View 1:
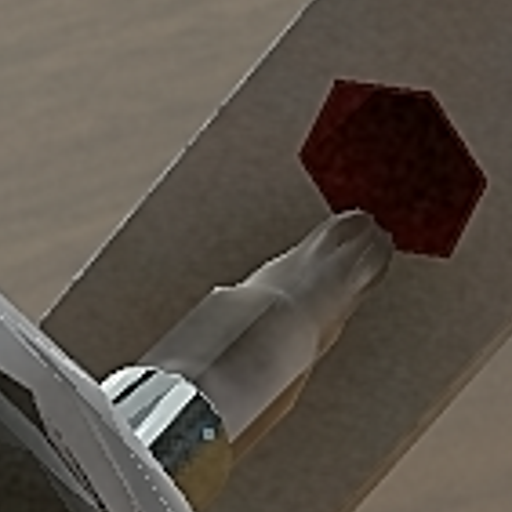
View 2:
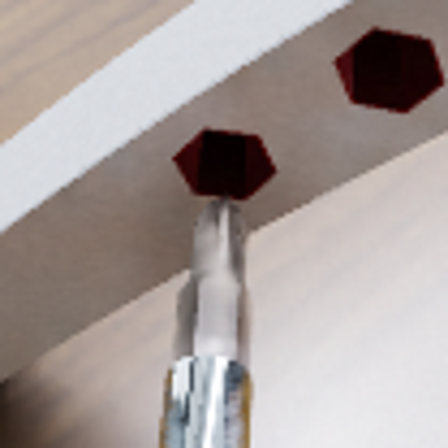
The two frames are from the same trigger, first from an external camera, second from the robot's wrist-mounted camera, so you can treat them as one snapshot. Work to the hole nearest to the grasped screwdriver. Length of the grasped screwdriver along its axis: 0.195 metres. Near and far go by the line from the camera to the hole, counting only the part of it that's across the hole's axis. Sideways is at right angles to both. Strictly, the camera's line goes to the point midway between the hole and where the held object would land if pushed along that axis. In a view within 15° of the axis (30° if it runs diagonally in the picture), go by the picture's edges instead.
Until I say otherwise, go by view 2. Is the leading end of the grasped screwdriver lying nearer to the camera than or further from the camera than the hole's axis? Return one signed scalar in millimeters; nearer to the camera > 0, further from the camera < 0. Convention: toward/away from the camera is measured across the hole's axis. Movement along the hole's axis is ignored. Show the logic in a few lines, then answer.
View 2: leading end at (223, 201), hole at (225, 165)
View 1: leading end at (371, 233), hole at (392, 169)
Let g be the gap along the axis, d the offset away from view 2's camera, and s the offset to the right in view 2
s ≈ 0.2 mm
In view 2 it looks 4.0 mm out along the axis: 0.66 g + 0.75 d = 4.0
In view 1 it looks 1.7 mm across the axis (down is positive): 0.77 d + 0.64 s = 1.7
Solving: g = 3.7 mm, d = 2.0 mm
=> -2.0
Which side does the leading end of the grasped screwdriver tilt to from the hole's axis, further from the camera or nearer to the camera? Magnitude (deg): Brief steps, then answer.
Leading end at (223, 201)
20 mm back along its center line: (212, 343)
If it were straight, that would be at (213, 343)
The difference has a component of 0.4 px further from the camera
At about 6.45 px/mm, that's 0.4 / 6.45 = 0.1 mm
Its back end leans asin(0.1 / 20) = 0° that way
=> 0 deg
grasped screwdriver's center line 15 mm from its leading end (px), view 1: (244, 356)
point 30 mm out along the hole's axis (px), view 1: (135, 415)
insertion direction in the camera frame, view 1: [0.46, -0.42, 0.78]
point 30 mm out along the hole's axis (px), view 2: (208, 382)
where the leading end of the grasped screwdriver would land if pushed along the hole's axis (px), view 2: (225, 179)
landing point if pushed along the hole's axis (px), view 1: (401, 204)
